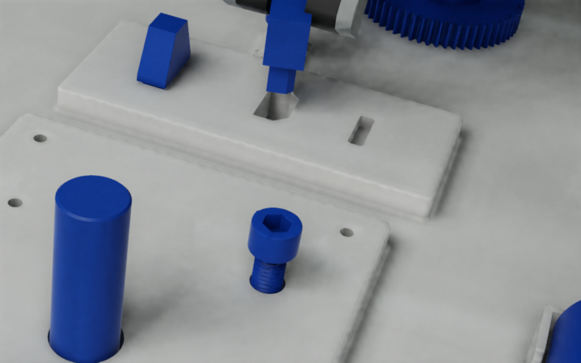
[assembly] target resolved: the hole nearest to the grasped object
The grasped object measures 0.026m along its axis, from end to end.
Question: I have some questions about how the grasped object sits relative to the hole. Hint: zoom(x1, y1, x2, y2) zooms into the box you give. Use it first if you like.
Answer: zoom(150, 0, 350, 200)
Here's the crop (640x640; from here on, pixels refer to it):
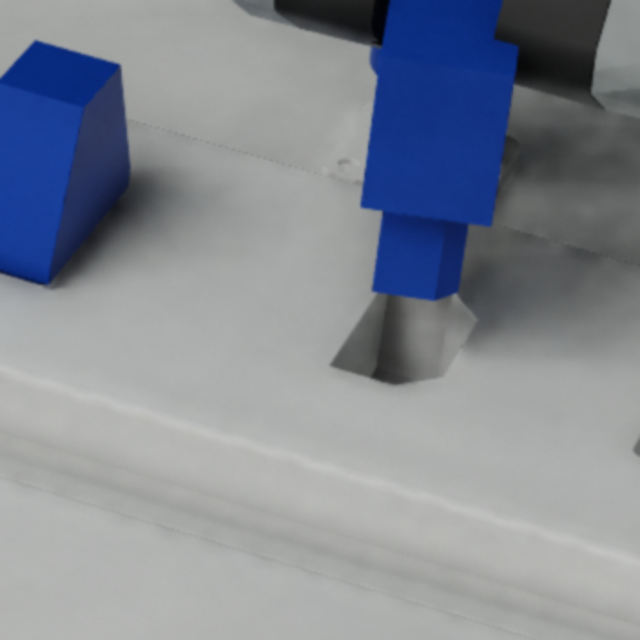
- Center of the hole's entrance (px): (407, 330)
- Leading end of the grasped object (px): (421, 251)
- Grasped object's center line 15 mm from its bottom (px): (440, 115)
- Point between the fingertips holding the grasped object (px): (437, 73)
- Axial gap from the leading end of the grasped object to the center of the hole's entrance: 8.0 mm
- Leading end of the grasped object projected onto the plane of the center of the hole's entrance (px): (409, 322)
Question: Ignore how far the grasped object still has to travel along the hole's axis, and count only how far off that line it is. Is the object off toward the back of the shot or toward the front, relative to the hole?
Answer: Toward the back
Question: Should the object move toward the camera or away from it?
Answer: toward
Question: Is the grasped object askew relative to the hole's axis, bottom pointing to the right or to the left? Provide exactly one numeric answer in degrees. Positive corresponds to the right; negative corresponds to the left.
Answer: +1
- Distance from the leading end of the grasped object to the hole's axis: 1.5 mm
